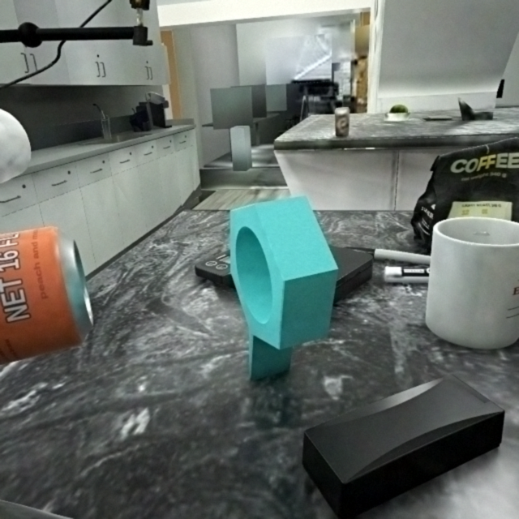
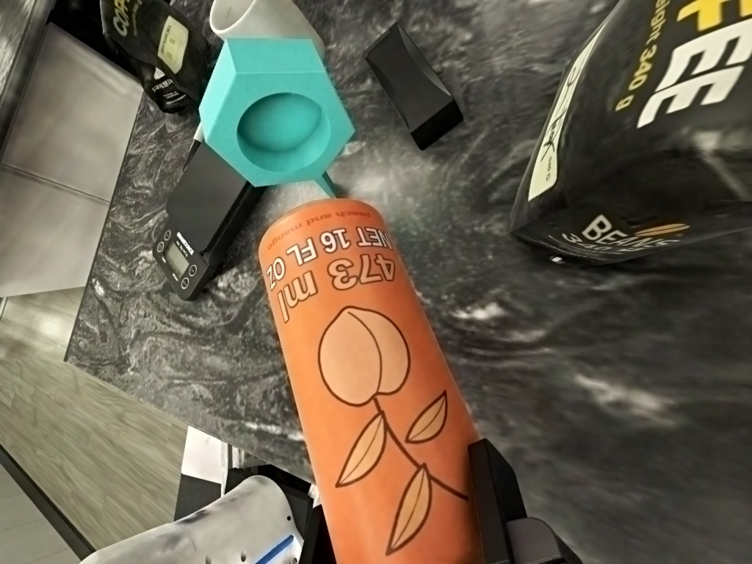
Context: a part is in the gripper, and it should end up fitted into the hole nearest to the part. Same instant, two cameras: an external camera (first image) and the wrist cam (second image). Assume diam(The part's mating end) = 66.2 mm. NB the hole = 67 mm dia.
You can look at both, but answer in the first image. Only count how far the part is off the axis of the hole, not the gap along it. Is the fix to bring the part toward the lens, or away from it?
Away from the lens, 21.6 mm.
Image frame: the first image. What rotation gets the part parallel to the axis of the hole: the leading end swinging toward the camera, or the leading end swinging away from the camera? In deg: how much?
1.1 deg away
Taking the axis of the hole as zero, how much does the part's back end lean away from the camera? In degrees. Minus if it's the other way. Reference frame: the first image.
1.1
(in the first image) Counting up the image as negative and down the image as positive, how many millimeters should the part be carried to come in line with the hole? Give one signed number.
+16.0 mm
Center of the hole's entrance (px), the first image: (252, 275)
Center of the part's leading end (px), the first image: (83, 282)
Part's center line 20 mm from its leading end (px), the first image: (44, 290)
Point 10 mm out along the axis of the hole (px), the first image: (238, 278)
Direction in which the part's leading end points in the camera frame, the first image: [0.93, -0.20, 0.32]
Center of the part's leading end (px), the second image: (319, 229)
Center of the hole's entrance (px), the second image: (286, 136)
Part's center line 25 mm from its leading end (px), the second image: (333, 269)
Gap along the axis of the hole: 104.2 mm
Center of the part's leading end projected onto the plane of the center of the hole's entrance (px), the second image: (275, 103)
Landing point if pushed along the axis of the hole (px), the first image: (258, 249)
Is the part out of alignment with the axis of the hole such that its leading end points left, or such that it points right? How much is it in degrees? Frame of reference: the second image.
0.2 deg left
